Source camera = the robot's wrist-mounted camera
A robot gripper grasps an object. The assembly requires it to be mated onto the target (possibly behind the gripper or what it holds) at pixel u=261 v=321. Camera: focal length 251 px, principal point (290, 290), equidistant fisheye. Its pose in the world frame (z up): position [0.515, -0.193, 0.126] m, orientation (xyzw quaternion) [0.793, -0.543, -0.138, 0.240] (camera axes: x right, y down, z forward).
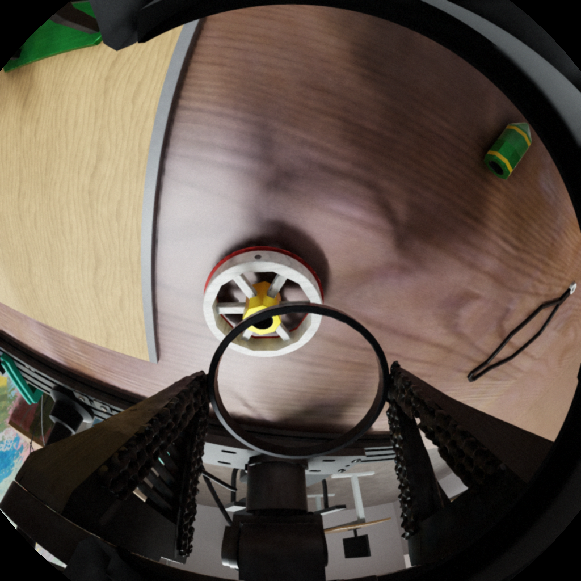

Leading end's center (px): (299, 388)
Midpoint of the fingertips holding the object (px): (299, 384)
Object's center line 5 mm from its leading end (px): (299, 395)
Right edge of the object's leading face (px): (383, 385)
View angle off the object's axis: 31°
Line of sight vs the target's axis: 39°

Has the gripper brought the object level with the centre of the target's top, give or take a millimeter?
No
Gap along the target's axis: 41.8 mm
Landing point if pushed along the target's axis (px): (293, 323)

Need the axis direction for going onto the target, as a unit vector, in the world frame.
[0.00, 0.00, -1.00]

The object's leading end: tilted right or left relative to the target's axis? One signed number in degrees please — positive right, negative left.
3

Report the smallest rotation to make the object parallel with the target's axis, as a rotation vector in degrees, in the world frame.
[11, -21, 0]

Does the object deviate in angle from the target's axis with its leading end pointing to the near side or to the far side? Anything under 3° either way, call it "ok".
Far side

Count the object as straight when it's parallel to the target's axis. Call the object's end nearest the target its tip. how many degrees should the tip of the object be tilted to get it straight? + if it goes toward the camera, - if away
+23°

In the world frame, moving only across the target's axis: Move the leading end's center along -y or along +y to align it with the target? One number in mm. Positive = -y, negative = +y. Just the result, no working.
-16.2
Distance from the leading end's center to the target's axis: 16.8 mm
